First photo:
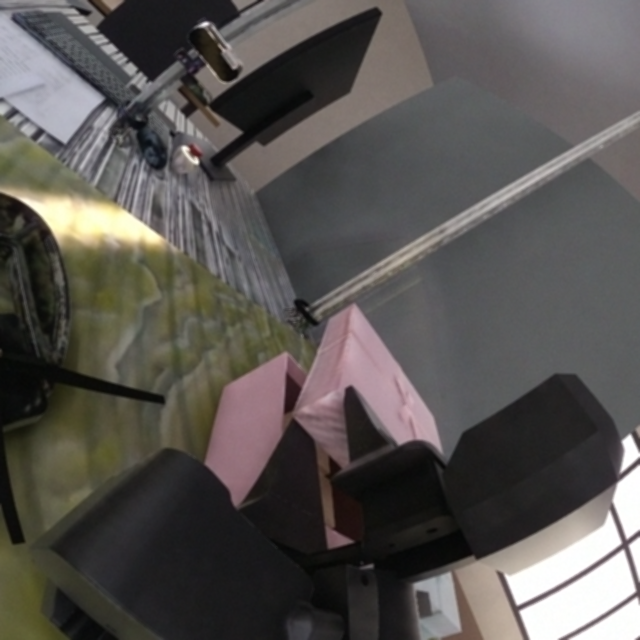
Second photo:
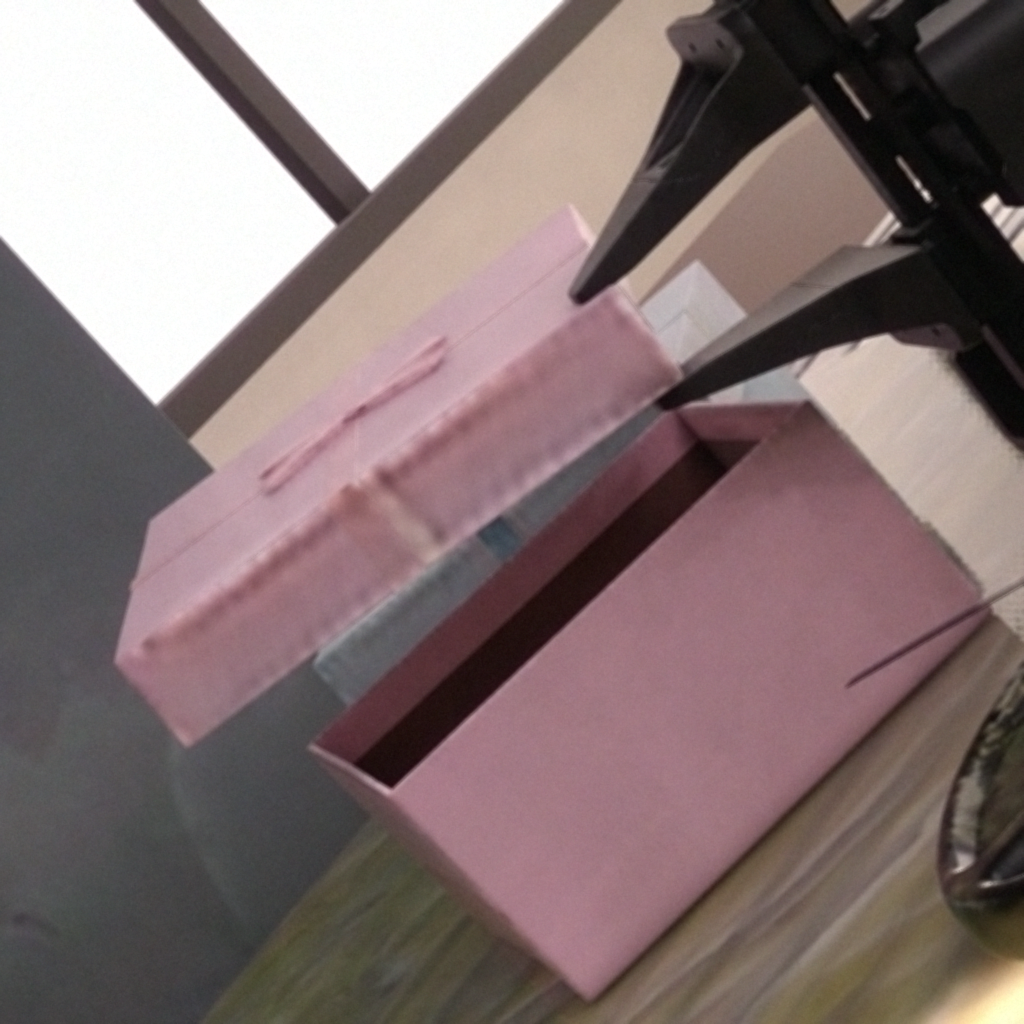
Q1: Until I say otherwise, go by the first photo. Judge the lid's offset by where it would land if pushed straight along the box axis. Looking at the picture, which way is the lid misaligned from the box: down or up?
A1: Up

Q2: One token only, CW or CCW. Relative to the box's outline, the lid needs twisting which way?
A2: CCW

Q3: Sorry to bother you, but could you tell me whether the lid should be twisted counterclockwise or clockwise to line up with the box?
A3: Counterclockwise

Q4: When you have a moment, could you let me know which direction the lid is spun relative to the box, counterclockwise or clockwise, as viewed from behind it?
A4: Clockwise

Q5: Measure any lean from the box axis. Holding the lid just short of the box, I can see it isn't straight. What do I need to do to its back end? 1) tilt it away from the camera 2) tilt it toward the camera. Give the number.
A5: 1
